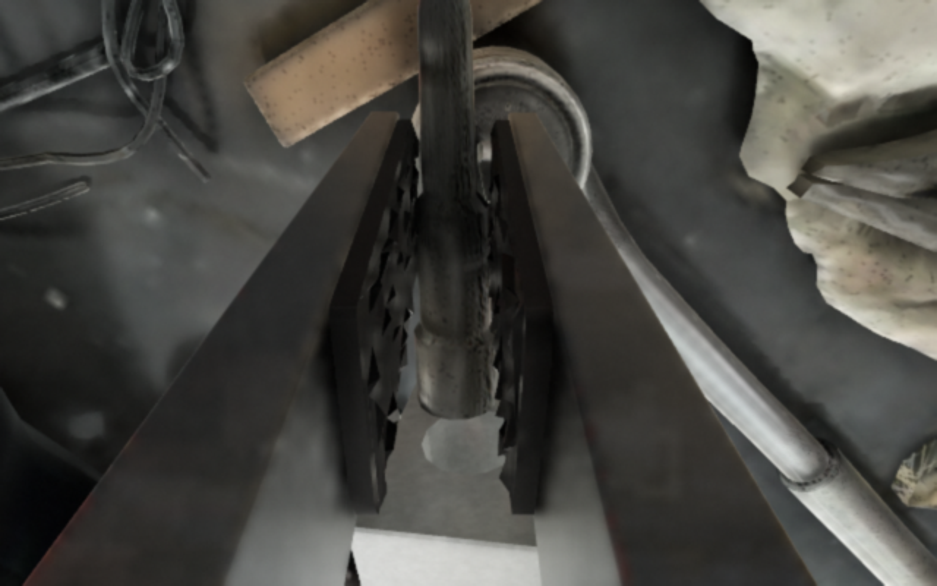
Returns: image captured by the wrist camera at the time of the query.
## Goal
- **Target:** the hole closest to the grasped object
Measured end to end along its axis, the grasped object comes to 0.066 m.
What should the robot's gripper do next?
Swing the grasped object's back end 4.1 deg left, pivoting on its leading end. Shift the grasped object 5.0 mm away from the camera. Then slide it straight in.
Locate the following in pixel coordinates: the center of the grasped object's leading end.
(457, 396)
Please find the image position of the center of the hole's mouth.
(472, 439)
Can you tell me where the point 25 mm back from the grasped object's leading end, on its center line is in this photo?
(453, 265)
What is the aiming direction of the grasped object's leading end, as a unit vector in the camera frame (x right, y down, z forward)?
[0.02, 0.89, 0.46]
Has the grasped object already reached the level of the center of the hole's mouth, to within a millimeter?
no
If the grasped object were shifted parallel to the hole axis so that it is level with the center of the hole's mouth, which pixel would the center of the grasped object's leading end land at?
(464, 459)
